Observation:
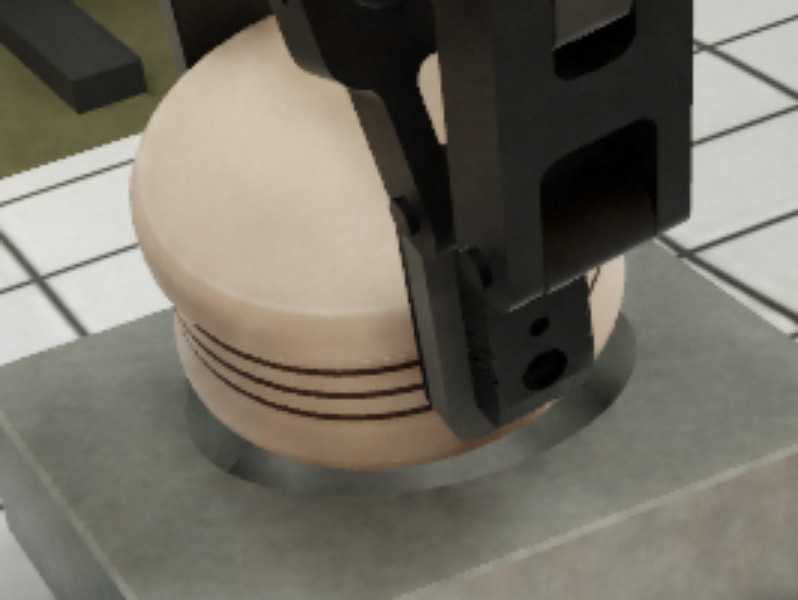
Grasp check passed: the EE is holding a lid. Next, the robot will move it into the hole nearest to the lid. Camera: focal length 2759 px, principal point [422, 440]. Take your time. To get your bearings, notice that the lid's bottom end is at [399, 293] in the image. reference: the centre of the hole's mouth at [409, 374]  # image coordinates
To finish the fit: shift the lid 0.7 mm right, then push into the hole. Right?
No. That move goes the wrong way. Swing the lid's upper end 3.1° right and 20.4° away from the camera, pivoting on its bottom. Move the lid 0.7 mm left. Then guide it straight in.
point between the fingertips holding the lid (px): [381, 237]
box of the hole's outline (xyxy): [184, 268, 636, 495]
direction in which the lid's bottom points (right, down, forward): [0.17, 0.62, 0.76]
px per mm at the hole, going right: 6.9
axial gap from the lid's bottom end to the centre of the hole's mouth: 13.0 mm
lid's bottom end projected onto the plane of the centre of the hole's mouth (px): [413, 372]
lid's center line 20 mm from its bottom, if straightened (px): [375, 166]
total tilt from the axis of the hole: 20.6°
